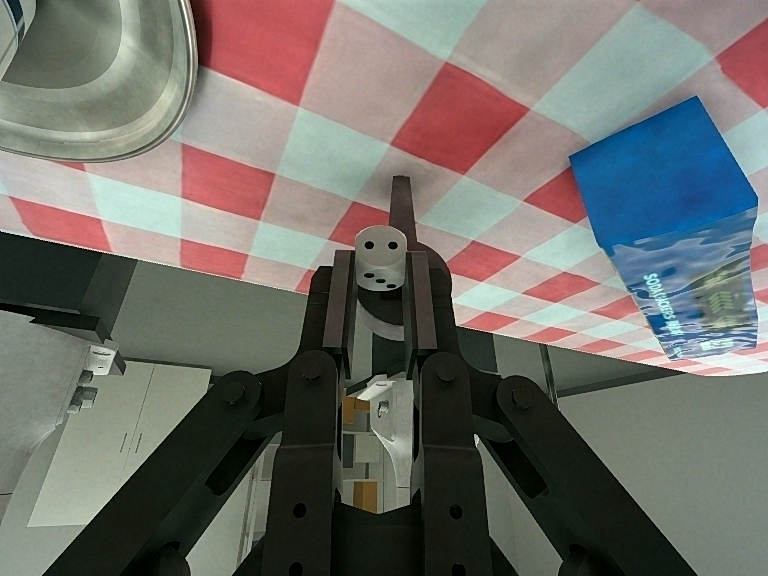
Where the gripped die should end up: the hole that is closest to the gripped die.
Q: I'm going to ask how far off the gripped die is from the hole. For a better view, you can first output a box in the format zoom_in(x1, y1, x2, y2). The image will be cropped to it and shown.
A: zoom_in(290, 190, 450, 350)
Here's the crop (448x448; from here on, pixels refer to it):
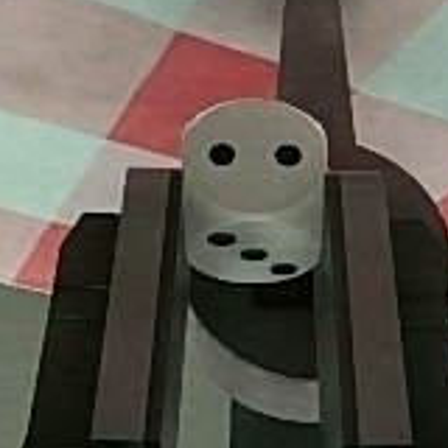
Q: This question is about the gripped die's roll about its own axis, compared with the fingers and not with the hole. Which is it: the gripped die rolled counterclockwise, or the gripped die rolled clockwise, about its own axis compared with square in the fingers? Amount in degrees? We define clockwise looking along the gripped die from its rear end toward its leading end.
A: counterclockwise, 1°
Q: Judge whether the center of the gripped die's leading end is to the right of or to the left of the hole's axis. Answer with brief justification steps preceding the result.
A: Leading end at (252, 227), hole at (315, 251)
Gap along the axis ≈ 10.5 mm
Pushed straight in, it lands at (250, 263)
Its miss has a component of 63.5 px left
Scale that way ≈ 6.92 px/mm
Offset = 63.5 / 6.92 = 9.2 mm
So: left
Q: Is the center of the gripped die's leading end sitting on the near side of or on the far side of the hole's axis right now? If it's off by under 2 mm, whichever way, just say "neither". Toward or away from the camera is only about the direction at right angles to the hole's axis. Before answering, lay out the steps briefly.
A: Leading end at (252, 227), hole at (315, 251)
Gap along the axis ≈ 10.5 mm
Pushed straight in, it lands at (250, 263)
Its miss has a component of 18.9 px to the near side
Scale that way ≈ 6.11 px/mm
Offset = 18.9 / 6.11 = 3.1 mm
So: near side
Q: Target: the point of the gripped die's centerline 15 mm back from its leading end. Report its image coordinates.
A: (254, 166)
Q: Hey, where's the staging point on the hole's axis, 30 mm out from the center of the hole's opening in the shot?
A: (335, 131)
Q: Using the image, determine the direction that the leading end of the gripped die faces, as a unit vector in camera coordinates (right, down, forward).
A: [-0.03, 0.45, 0.89]
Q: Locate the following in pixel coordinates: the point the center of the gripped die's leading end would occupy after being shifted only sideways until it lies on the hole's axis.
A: (321, 214)
